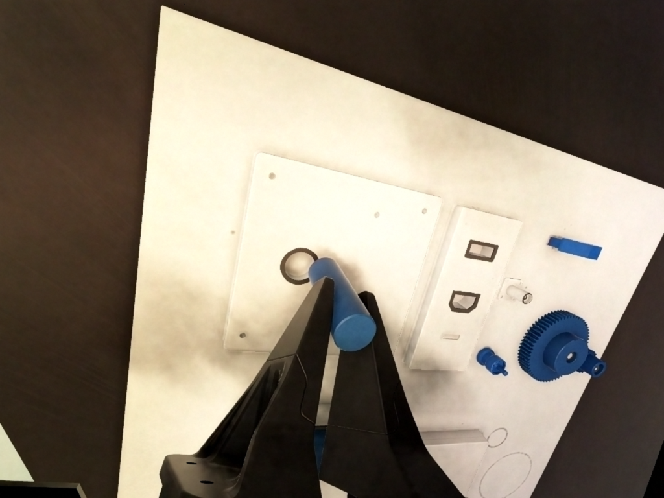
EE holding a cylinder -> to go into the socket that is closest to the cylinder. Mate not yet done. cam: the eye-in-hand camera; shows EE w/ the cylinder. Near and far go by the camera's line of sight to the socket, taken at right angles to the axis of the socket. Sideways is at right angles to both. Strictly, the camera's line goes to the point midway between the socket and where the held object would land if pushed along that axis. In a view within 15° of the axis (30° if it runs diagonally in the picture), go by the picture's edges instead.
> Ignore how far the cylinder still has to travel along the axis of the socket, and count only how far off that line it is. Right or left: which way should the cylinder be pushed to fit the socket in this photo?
It should be pushed to the left.

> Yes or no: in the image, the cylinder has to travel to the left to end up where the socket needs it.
Yes

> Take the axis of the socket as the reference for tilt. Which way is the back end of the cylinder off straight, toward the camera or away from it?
Away from the camera, by 5°.

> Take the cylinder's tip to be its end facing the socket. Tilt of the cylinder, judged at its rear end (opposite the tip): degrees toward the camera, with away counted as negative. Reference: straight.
-5°
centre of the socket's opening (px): (300, 266)
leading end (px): (323, 271)
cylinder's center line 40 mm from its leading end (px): (347, 319)
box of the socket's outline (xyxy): [284, 252, 315, 281]
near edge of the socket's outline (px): (292, 254)
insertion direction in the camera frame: [-0.26, -0.29, 0.92]
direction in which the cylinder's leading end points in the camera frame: [-0.25, -0.38, 0.89]
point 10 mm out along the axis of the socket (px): (303, 273)
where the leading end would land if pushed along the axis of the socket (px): (315, 259)
